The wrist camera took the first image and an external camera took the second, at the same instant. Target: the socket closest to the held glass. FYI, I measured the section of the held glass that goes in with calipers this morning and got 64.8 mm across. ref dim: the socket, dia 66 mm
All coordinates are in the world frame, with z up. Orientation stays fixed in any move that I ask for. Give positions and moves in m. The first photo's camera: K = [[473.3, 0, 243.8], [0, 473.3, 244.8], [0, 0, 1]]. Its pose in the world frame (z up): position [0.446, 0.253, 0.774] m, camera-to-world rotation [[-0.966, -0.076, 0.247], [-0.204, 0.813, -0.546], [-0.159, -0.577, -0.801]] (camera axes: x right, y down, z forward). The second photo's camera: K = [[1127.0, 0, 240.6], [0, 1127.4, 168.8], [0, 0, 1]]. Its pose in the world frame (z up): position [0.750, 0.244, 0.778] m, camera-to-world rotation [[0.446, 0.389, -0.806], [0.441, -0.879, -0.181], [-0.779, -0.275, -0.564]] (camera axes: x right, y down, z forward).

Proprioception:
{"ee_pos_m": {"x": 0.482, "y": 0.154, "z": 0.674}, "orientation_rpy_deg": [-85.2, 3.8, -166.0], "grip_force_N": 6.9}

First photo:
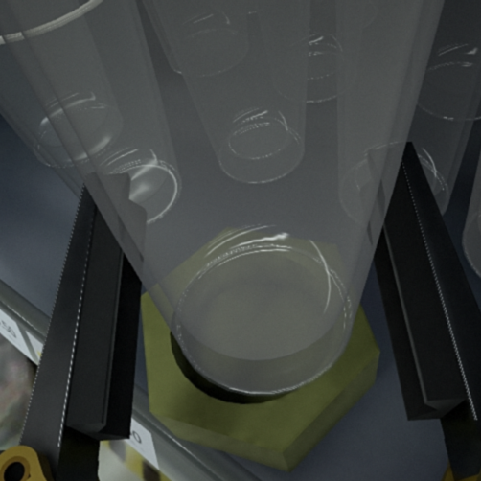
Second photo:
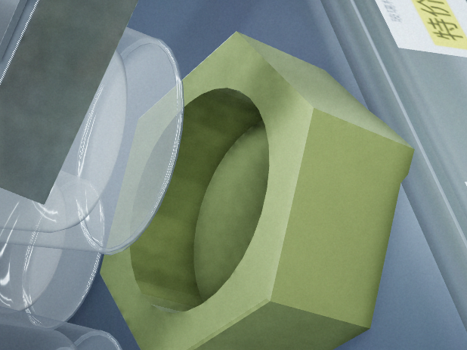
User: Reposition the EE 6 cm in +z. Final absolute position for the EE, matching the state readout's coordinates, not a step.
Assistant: {"x": 0.482, "y": 0.154, "z": 0.734}
